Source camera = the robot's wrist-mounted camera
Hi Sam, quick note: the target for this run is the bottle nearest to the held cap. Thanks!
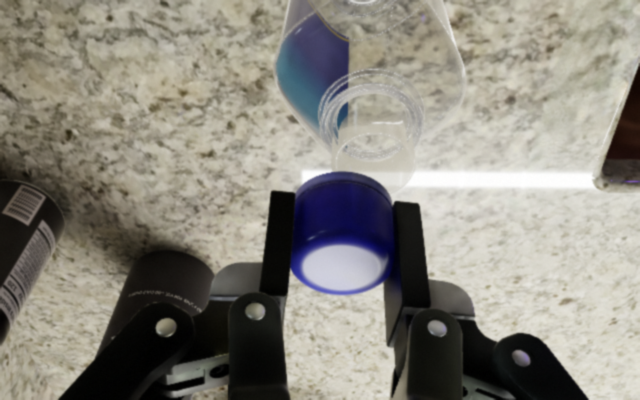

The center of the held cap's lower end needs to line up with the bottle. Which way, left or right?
right

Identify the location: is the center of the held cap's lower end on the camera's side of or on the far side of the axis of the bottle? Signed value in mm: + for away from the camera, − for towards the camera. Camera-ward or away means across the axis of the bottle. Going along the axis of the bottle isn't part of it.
11.3

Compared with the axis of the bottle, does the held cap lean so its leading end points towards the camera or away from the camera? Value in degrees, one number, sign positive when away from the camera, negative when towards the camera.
-4.7

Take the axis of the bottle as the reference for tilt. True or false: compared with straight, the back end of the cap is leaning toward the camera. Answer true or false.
false
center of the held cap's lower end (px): (342, 207)
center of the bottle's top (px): (373, 165)
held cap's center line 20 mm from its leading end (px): (341, 259)
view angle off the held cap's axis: 46.0 deg
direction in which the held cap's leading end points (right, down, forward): [0.03, -0.71, 0.70]
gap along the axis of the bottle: 6.4 mm
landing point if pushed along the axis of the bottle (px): (342, 194)
